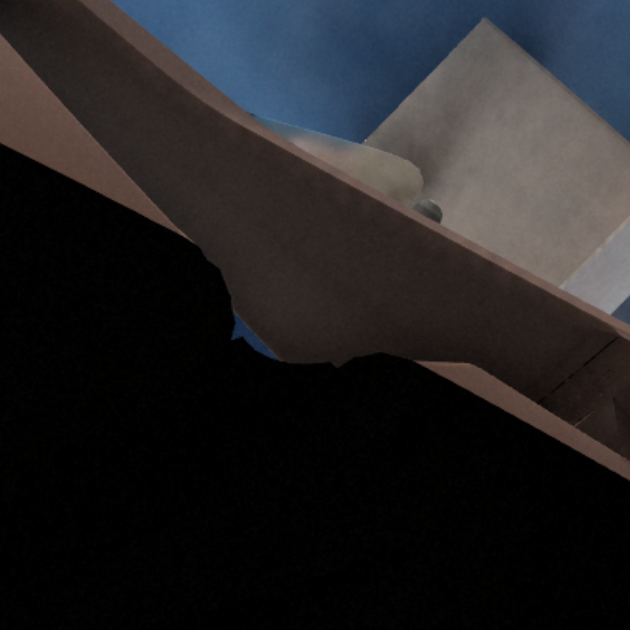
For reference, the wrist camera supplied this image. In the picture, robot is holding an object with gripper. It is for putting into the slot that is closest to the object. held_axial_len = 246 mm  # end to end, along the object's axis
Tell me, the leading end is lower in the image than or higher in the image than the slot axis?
higher
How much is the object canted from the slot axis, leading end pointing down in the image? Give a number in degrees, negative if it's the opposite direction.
-9.2
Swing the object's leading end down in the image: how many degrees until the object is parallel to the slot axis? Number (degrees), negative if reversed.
9.2
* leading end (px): [404, 200]
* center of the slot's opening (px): [404, 236]
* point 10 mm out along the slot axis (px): [382, 223]
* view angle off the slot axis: 26.0 degrees
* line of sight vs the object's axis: 22.6 degrees
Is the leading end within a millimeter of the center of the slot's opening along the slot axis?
yes
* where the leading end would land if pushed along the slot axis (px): [405, 201]
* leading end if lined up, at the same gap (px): [403, 235]
